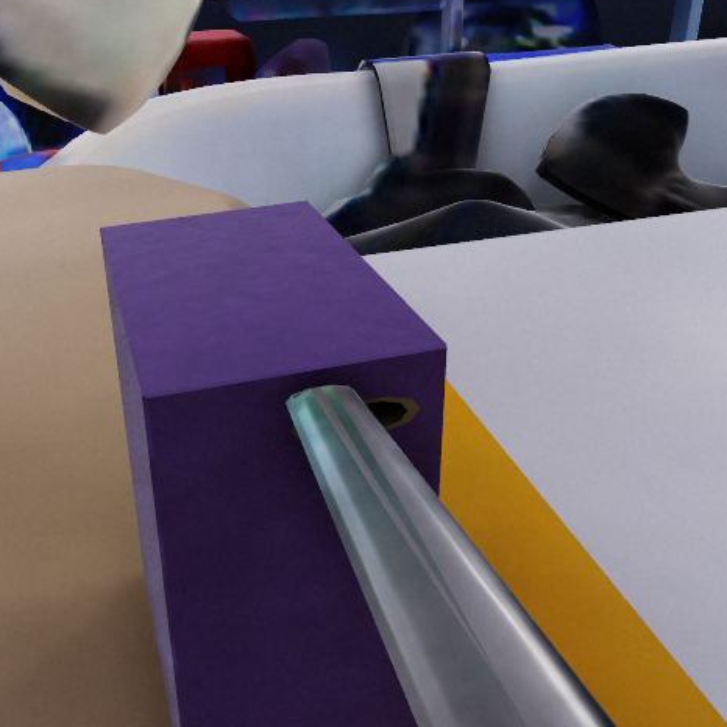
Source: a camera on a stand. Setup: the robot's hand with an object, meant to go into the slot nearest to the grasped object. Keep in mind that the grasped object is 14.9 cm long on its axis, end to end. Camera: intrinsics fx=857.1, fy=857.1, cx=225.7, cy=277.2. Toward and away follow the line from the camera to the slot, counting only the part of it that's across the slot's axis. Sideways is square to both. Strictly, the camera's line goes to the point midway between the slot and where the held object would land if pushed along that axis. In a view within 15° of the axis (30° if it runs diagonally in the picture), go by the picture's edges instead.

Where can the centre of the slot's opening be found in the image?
(356, 419)

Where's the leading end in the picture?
(318, 393)

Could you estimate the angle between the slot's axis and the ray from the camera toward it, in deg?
39°

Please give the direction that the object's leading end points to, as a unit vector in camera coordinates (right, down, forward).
[-0.21, -0.39, 0.90]

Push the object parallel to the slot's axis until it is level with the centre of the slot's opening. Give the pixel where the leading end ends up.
(313, 384)

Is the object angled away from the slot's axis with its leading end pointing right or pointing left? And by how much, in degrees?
right, 1°

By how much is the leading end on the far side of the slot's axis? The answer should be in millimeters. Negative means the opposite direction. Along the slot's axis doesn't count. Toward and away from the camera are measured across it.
-7.3

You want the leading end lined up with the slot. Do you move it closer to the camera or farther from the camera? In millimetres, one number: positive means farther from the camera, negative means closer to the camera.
7.3

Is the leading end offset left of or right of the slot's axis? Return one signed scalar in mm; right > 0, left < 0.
-2.0

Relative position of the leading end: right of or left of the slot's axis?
left
